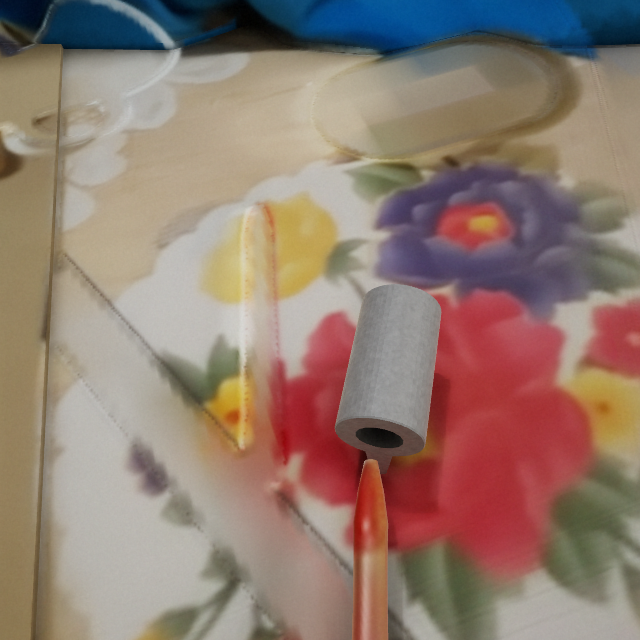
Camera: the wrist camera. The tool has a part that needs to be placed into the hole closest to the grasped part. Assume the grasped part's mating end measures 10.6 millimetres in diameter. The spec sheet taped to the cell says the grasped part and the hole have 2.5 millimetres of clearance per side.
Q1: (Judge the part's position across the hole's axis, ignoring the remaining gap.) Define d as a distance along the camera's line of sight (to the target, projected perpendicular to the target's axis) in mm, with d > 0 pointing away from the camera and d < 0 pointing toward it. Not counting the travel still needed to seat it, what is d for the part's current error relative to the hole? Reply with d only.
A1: 4

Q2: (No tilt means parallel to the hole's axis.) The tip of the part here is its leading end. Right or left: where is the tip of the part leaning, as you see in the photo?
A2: left

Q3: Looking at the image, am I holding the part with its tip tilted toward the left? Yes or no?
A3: Yes

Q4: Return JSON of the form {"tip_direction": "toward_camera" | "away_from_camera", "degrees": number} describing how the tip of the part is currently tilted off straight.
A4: {"tip_direction": "away_from_camera", "degrees": 2}

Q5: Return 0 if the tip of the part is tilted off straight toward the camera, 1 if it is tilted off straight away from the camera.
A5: 1
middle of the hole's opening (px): [379, 438]
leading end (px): [370, 461]
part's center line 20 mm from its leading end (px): [370, 524]
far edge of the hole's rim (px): [377, 447]
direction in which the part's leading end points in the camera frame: [0.06, -0.81, 0.58]
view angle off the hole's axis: 68°
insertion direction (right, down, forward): [0.21, -0.82, 0.54]
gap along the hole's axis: 7 mm
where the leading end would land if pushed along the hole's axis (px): [374, 442]
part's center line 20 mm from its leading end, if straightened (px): [360, 524]
